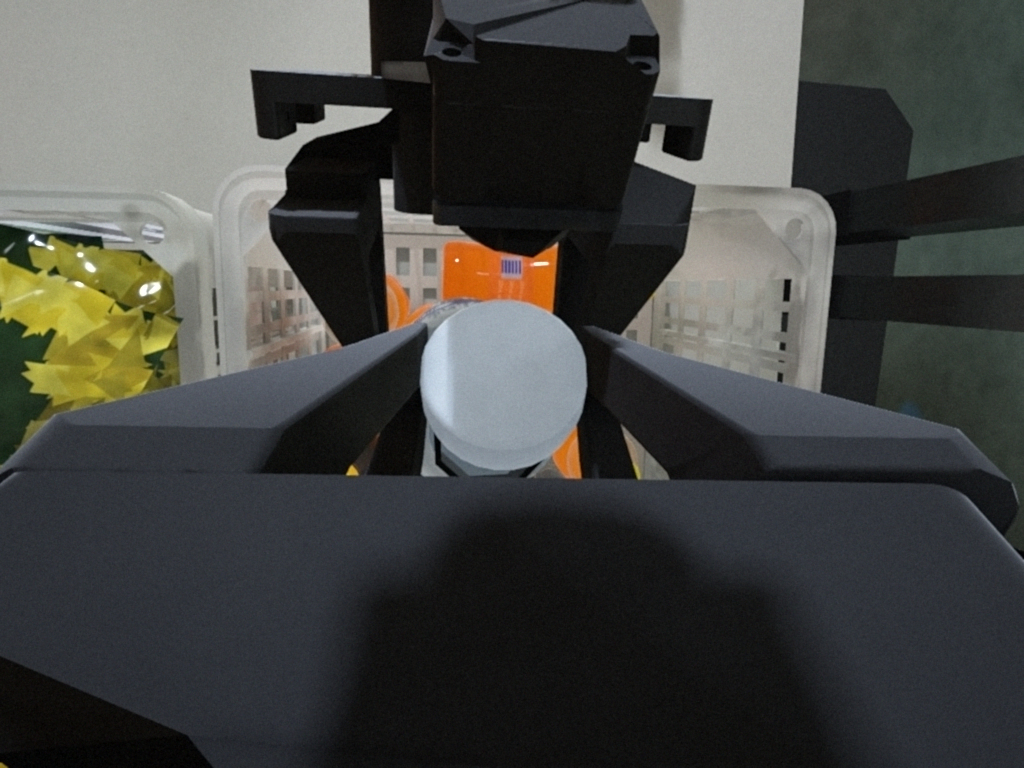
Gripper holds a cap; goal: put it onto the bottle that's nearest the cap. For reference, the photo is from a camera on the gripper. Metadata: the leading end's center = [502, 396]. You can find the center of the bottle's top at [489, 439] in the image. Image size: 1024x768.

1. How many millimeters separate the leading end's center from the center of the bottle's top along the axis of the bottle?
Hard to tell when looking along the axis: about 8 to 22 mm. A side view would help.
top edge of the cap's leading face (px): [501, 328]
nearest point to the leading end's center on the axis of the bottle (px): [494, 451]
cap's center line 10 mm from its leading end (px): [504, 372]

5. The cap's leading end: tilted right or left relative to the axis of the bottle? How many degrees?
4° right

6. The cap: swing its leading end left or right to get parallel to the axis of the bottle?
left
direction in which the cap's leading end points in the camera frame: [-0.04, 0.43, 0.90]

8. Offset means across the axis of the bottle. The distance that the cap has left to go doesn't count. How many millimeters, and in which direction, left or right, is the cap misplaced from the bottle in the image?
1.6 mm, right

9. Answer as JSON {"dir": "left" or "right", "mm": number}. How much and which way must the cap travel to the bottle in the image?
{"dir": "left", "mm": 1.6}
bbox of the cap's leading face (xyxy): [425, 328, 580, 470]

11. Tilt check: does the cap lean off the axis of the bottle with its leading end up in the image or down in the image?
down
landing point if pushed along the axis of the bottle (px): [497, 387]

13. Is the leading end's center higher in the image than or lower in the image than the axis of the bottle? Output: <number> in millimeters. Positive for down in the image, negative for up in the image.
-10.9

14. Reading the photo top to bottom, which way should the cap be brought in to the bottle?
Toward the bottom
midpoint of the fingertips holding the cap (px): [503, 354]
